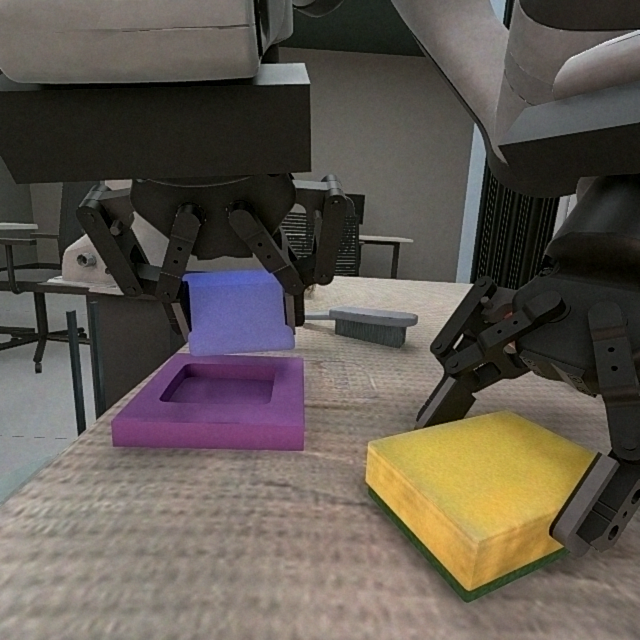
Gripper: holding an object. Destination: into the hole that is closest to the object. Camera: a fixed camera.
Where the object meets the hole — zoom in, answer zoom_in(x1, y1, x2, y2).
zoom_in(100, 170, 390, 460)
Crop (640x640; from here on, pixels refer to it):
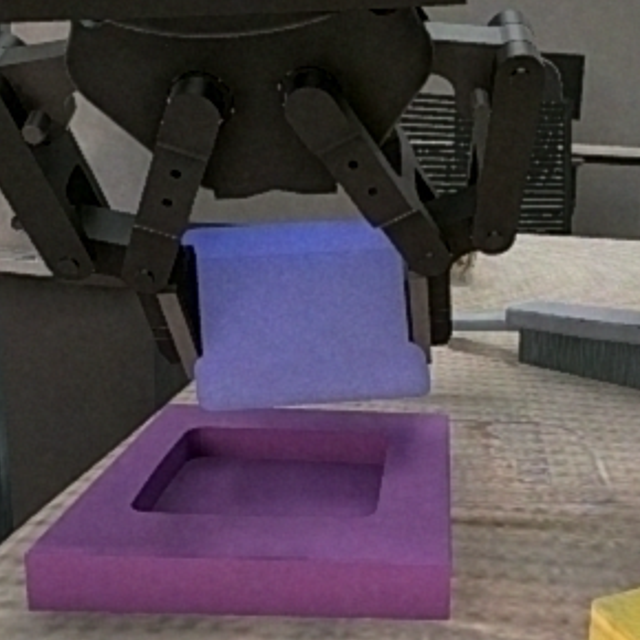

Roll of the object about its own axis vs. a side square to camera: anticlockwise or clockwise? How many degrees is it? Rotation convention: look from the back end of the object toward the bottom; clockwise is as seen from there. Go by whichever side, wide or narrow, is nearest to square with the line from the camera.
7.4° clockwise

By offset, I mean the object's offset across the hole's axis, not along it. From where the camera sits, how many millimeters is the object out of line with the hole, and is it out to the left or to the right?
17.3 mm, to the right

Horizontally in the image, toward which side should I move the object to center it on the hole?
The left.

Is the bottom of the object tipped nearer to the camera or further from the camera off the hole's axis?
Nearer

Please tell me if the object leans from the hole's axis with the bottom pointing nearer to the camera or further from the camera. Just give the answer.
Nearer

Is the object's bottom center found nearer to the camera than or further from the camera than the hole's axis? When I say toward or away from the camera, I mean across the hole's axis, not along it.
Further

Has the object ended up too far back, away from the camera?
Yes

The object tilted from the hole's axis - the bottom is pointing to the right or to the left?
Right

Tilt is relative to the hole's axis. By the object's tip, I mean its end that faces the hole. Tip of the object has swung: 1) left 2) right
2

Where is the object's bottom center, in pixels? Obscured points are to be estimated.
(325, 403)

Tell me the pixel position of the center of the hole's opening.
(271, 467)

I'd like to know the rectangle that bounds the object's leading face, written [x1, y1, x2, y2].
[192, 396, 429, 412]

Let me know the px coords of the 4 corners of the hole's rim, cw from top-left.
(189, 425), (390, 432), (375, 520), (118, 512)

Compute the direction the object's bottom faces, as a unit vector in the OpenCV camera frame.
[0.07, 1.00, -0.07]

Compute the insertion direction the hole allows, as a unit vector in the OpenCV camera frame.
[-0.06, 0.97, 0.23]

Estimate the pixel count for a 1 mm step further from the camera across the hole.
1.2

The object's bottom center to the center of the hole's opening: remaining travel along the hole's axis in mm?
18.4 mm

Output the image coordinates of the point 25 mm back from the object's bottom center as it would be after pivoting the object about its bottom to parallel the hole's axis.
(326, 331)

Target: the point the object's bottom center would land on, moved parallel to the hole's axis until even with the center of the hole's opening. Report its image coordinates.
(324, 454)

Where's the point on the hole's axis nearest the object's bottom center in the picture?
(271, 414)
